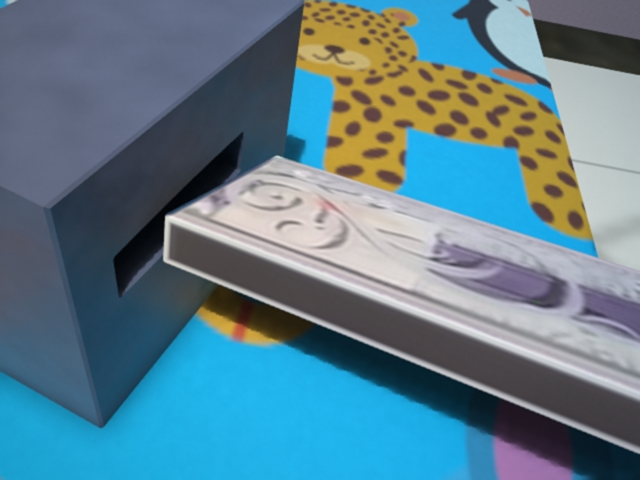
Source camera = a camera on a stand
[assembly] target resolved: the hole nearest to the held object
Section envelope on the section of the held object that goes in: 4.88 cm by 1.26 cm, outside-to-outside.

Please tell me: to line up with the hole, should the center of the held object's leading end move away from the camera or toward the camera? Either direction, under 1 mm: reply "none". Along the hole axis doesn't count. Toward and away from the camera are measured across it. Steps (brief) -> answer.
Leading end at x=225, y=201, hole at x=186, y=208
Gap along the axis ≈ 6.1 mm
Pushed straight in, it lands at x=204, y=192
Its miss has a component of 9.2 px away from the camera
Scale that way ≈ 1.71 px/mm
Offset = 9.2 / 1.71 = 5.4 mm
Answer: Toward
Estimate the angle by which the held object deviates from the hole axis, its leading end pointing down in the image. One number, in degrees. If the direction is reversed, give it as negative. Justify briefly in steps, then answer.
Leading end at x=225, y=201
50 mm back along its center line: x=422, y=271
If it were straight, that would be at x=417, y=289
The difference has a component of 17.5 px up in the image
At about 4.53 px/mm, that's 17.5 / 4.53 = 3.9 mm
Its tail end leans asin(3.9 / 50) = 4° that way, so its leading end points down in the image
Answer: 4
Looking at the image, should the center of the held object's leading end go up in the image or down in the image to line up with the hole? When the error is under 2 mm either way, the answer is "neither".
Down
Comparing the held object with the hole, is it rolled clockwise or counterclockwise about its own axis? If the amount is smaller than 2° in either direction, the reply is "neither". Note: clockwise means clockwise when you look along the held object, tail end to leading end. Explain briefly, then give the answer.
Across its leading end, its midline runs from x=223, y=223 to x=228, y=179
Matched to the hole, that would run from x=227, y=219 to x=223, y=182
So it's rolled about 18° clockwise
Answer: Clockwise
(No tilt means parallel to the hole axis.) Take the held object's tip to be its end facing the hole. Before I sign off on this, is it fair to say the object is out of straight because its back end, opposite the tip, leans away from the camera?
No
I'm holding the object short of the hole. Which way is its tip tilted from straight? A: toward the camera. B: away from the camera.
B
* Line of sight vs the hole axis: 66°
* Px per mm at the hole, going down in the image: 4.3
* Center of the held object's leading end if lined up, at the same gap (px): x=208, y=218
